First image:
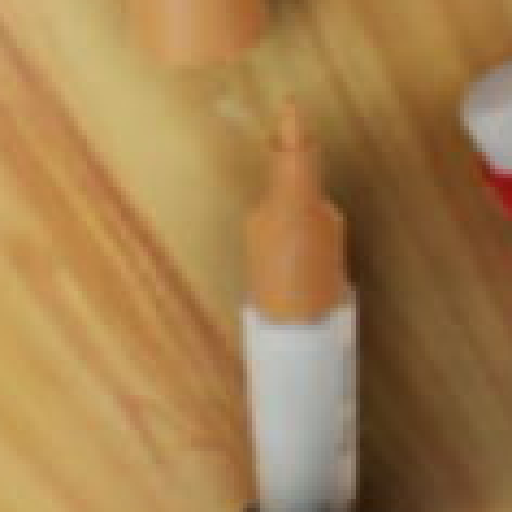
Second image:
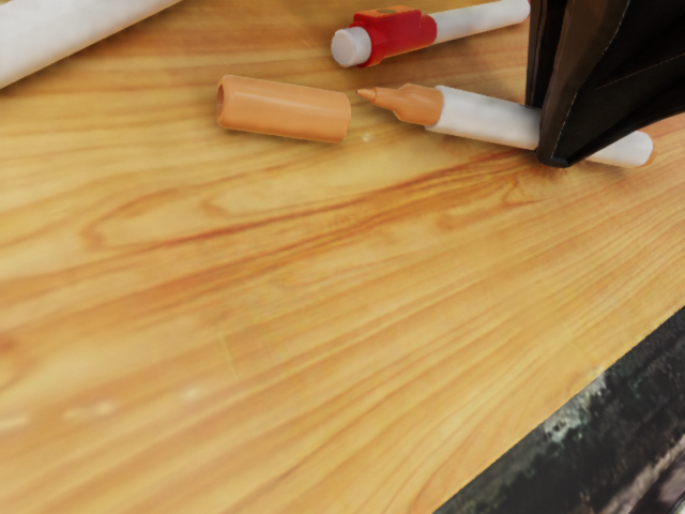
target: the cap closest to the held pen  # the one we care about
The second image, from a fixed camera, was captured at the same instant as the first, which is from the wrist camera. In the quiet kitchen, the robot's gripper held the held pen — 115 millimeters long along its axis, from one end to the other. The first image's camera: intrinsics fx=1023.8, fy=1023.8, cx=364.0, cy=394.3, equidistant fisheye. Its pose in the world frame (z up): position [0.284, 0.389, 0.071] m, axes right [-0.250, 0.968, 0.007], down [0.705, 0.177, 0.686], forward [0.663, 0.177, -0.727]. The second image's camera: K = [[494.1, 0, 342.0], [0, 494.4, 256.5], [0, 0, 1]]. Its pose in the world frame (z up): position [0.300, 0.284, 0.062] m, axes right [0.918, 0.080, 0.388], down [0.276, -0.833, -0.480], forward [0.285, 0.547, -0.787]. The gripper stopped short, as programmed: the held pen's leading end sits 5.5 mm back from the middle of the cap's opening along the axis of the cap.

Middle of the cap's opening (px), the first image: (203, 42)
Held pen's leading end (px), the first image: (290, 97)
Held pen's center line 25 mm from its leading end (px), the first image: (298, 300)
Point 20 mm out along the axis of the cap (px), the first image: (229, 212)
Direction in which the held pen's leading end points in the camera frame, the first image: [0.01, -0.74, -0.68]
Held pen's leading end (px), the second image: (356, 92)
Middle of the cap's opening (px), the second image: (340, 118)
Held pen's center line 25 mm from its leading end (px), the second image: (435, 108)
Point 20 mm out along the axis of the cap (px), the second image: (405, 128)
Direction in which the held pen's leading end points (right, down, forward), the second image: [-0.92, -0.06, -0.40]
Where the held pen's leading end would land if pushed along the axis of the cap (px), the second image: (338, 88)
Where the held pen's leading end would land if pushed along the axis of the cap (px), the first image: (285, 46)
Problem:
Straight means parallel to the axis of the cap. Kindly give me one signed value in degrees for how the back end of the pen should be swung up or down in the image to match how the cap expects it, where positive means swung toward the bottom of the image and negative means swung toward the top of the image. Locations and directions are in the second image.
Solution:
-2°
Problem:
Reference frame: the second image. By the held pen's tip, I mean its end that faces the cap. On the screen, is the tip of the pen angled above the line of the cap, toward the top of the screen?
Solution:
Yes
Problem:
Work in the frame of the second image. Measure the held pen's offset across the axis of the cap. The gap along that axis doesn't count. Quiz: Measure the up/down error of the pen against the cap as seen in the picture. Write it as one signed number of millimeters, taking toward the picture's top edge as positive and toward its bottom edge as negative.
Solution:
+7 mm
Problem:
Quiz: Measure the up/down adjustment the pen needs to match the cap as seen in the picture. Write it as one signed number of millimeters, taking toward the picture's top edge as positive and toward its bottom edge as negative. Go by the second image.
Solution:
-7 mm
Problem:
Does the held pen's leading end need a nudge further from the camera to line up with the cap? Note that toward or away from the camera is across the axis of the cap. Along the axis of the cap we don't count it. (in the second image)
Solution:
No
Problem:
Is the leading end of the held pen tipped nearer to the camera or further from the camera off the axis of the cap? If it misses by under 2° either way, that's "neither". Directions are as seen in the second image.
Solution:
Further
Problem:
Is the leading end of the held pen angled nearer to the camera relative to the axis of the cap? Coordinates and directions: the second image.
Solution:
No
